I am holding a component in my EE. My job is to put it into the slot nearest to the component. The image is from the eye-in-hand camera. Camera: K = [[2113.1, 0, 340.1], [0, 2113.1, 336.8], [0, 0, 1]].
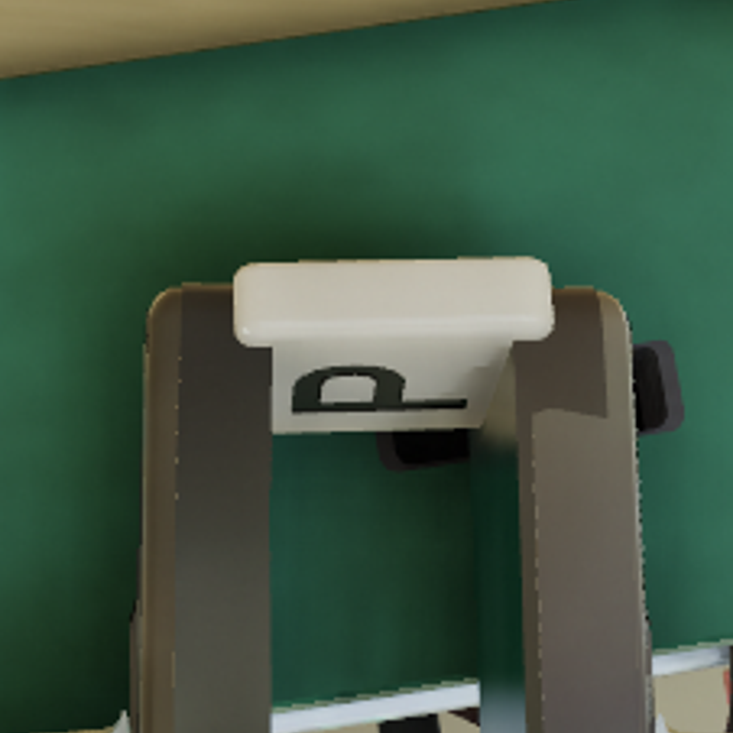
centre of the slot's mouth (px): [527, 406]
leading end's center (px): [372, 401]
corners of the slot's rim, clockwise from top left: [384, 385], [655, 345], [670, 426], [397, 467]
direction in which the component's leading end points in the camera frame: [-0.06, 0.36, 0.93]
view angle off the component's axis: 20°
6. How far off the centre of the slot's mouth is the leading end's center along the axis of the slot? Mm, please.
Hard to tell from nearly end-on: probably 1 to 17 mm. A side view would settle it.
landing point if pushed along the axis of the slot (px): [369, 430]
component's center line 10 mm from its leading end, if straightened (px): [375, 374]
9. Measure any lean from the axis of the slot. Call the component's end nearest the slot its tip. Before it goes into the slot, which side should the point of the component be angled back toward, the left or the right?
It should be angled back toward the right.
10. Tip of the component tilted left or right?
Left
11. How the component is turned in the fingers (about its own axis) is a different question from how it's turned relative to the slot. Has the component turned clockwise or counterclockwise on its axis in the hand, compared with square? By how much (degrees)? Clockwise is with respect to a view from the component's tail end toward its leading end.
counterclockwise, 2°
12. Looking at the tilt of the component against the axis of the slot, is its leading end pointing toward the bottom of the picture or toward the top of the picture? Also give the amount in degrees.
down, 10°
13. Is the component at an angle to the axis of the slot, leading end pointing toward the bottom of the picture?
yes
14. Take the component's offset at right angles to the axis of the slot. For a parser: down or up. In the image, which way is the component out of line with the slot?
down
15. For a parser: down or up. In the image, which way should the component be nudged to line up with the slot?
up
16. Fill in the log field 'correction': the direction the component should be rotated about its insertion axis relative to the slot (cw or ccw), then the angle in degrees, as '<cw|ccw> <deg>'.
ccw 6
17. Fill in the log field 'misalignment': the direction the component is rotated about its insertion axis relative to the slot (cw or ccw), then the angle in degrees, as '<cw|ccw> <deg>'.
cw 6
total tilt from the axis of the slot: 11°
